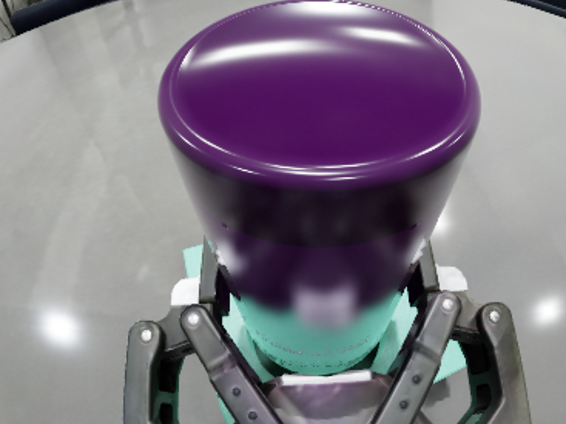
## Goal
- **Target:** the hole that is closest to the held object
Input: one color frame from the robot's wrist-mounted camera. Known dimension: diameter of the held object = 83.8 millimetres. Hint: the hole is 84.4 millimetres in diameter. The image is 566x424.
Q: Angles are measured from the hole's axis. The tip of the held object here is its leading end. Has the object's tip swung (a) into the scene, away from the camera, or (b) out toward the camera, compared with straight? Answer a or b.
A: a
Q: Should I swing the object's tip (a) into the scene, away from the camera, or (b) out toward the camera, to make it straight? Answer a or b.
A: b
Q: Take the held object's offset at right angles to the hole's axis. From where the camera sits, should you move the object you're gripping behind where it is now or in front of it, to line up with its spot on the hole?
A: In front
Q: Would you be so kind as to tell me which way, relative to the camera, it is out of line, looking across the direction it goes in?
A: Away from the camera
